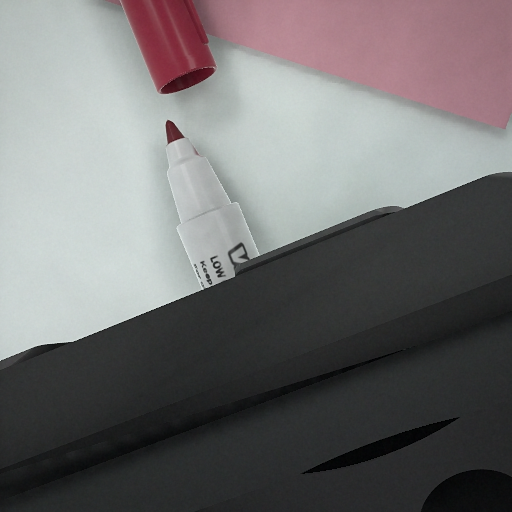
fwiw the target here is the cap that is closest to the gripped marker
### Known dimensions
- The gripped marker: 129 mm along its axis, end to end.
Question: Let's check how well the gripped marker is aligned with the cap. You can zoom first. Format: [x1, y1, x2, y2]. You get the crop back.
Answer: [70, 40, 260, 230]
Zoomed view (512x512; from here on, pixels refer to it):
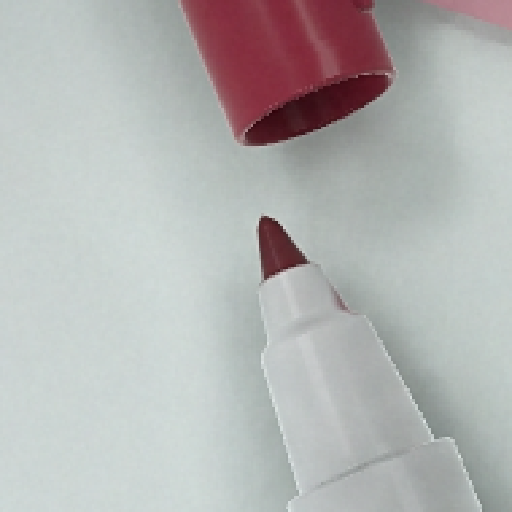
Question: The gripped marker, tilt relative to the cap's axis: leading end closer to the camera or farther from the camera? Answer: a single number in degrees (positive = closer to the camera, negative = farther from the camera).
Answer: -6
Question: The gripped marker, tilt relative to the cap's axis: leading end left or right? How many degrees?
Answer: 1° right
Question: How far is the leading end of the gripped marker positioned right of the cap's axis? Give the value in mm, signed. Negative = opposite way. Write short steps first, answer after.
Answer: Leading end at (262, 213), cap at (317, 110)
Gap along the axis ≈ 6.1 mm
Pushed straight in, it lands at (234, 148)
Its miss has a component of 91.6 px left
Scale that way ≈ 11.22 px/mm
Offset = 91.6 / 11.22 = 8.2 mm
=> -8.2
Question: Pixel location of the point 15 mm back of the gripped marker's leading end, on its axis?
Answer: (326, 368)
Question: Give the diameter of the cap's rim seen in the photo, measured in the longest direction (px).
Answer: 154
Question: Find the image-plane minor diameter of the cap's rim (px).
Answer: 35
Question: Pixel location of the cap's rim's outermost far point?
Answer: (321, 126)
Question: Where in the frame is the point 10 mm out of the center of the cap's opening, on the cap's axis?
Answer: (362, 218)
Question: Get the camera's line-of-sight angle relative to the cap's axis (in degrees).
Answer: 78
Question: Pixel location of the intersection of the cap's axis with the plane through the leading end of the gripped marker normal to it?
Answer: (345, 176)
